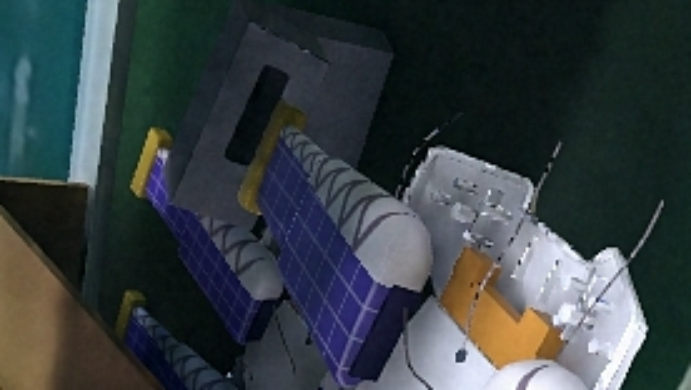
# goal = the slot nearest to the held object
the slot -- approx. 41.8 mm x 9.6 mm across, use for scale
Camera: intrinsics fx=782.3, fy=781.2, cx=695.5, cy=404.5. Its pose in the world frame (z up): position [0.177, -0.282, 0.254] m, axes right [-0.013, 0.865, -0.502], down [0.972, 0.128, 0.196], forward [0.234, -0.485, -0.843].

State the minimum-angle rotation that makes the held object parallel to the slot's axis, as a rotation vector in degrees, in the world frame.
[5, 0, -5]
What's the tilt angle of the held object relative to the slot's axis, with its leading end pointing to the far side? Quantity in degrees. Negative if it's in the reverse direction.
3
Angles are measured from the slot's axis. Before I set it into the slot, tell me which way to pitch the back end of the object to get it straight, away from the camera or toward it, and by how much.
Away from the camera by 3°
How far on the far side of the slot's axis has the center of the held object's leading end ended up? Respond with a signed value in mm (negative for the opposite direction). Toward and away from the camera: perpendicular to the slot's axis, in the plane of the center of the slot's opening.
-1
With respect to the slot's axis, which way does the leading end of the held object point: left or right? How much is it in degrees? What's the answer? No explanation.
left, 7°
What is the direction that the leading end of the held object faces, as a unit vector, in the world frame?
[-0.38, -0.87, -0.30]
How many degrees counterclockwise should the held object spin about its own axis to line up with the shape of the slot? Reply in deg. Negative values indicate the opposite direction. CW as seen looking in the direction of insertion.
1
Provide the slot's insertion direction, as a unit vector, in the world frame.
[-0.46, -0.80, -0.37]
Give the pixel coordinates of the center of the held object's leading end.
(267, 153)
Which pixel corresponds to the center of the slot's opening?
(256, 117)
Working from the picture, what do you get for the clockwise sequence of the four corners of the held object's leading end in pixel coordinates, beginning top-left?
(278, 96), (301, 107), (257, 206), (234, 198)
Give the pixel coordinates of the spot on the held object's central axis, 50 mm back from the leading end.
(311, 207)
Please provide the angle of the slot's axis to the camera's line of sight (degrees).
23°
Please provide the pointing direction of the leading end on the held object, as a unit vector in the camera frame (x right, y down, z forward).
[-0.60, -0.54, 0.58]
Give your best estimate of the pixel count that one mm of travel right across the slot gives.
2.8
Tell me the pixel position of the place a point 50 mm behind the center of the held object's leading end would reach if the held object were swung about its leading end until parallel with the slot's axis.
(295, 220)
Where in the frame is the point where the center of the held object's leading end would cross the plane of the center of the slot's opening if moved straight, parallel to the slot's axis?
(252, 115)
